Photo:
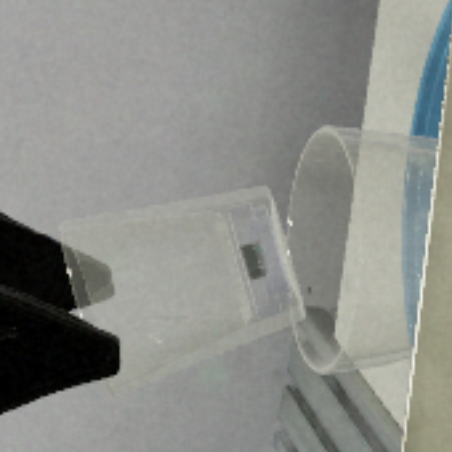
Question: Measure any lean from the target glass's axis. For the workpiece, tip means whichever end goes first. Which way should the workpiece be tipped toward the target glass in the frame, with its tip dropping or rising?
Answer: dropping
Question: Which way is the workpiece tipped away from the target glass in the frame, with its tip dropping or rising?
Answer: rising
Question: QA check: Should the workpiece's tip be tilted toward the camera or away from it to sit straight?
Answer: The tip should be tilted 14° away from the camera.
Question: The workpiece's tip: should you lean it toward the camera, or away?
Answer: away
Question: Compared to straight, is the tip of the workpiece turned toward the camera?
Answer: Yes
